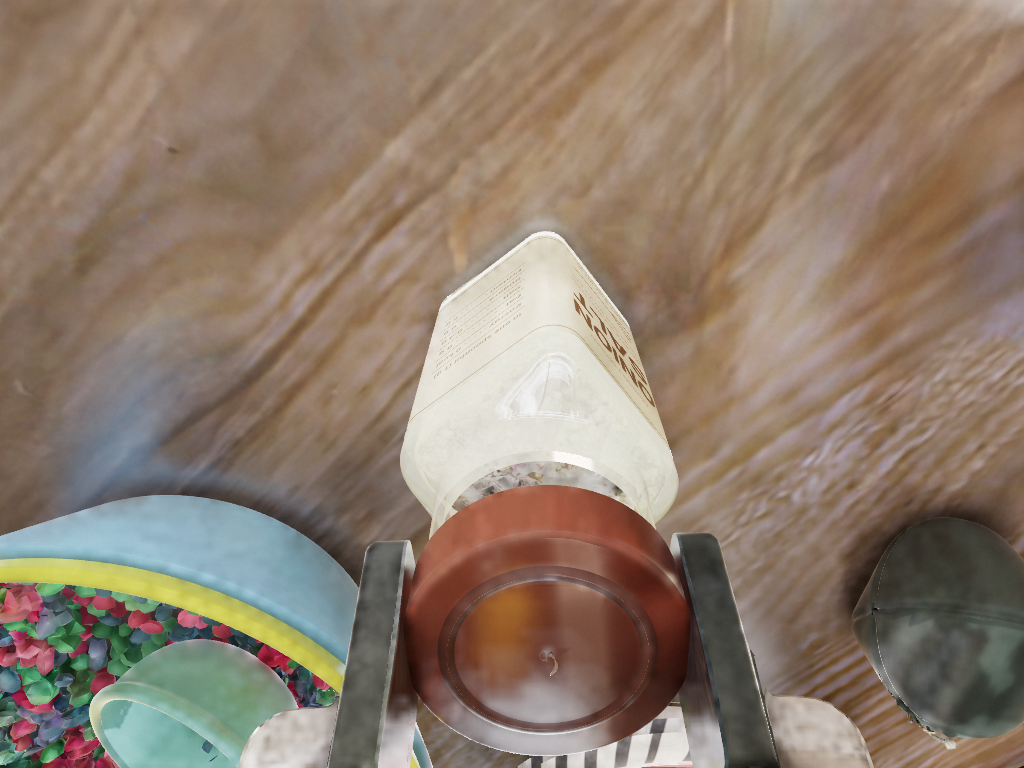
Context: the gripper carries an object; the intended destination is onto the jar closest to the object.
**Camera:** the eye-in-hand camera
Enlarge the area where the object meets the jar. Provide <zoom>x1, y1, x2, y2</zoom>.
<zoom>400, 310, 830, 740</zoom>
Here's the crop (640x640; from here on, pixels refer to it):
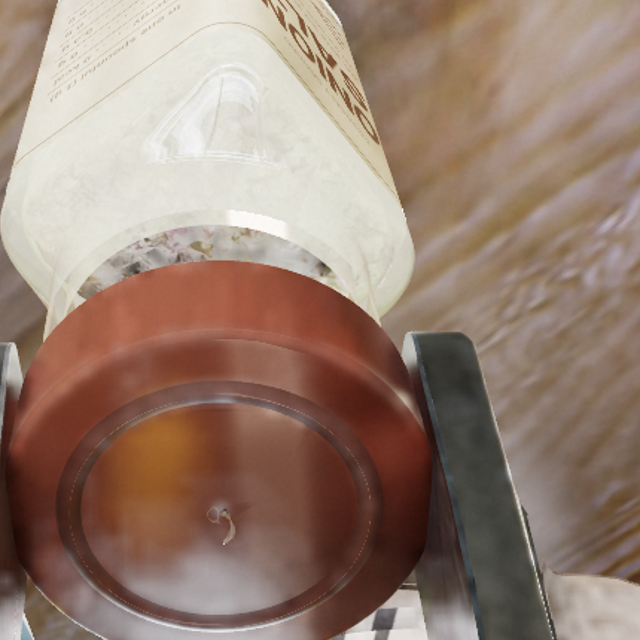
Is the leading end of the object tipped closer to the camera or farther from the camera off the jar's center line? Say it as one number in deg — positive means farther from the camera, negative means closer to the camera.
1
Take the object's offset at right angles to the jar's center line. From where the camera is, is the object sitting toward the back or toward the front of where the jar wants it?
back
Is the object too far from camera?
Yes
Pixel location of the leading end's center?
(216, 430)
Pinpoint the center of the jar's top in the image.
(212, 354)
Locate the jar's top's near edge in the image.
(206, 208)
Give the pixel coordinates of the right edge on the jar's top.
(383, 349)
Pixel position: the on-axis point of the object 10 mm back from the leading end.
(218, 496)
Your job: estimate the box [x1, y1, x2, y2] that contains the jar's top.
[43, 209, 381, 480]
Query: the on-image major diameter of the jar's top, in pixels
338
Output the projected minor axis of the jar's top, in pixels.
271
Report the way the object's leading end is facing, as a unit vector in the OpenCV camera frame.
[0.01, -0.43, 0.90]
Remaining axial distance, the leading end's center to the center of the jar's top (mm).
5.4 mm
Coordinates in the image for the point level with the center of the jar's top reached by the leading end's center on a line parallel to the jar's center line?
(214, 397)
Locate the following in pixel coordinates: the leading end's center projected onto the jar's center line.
(213, 385)
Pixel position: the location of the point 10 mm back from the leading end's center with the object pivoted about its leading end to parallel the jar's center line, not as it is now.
(218, 497)
